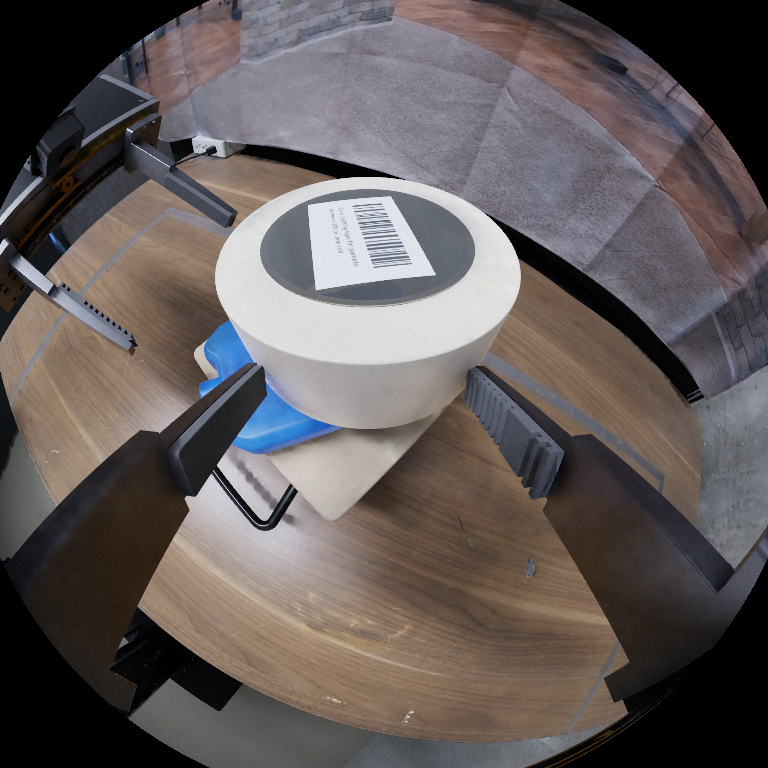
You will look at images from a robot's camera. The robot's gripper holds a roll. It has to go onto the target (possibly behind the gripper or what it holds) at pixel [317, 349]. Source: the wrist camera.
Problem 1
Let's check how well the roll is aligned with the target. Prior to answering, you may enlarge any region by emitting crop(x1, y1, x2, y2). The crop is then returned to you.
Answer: crop(150, 190, 590, 630)
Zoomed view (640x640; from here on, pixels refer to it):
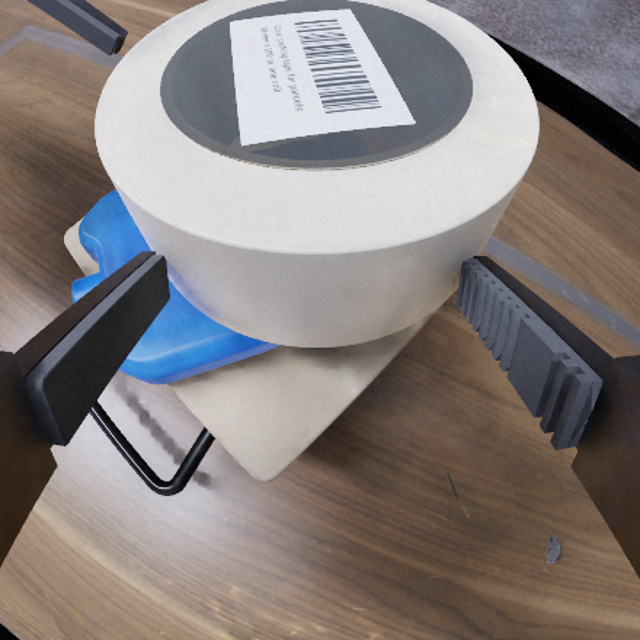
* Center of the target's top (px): (243, 232)
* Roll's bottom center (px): (316, 180)
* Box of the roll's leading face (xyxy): [149, 81, 484, 348]
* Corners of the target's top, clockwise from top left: (77, 200), (354, 127), (430, 271), (106, 379)
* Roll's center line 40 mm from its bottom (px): (316, 84)
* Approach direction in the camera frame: [-0.17, 0.37, 0.91]
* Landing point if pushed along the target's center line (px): (308, 220)

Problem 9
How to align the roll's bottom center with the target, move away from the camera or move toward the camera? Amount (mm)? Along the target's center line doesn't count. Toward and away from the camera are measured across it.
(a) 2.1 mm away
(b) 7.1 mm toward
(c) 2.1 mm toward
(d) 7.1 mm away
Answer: b

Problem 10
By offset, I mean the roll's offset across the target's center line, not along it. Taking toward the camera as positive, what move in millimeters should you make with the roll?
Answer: 7.1 mm

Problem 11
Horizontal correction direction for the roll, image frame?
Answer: left

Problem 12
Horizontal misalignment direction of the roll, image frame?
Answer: right

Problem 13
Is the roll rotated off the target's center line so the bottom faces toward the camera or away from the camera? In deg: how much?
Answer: Toward, 6°

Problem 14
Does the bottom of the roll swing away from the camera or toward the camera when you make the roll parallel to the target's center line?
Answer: Away

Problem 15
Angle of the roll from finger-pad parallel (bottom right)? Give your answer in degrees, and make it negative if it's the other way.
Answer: +1

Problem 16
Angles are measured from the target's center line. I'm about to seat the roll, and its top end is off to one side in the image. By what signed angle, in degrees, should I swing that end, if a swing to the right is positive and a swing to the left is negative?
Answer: 7°

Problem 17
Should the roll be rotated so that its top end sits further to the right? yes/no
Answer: yes
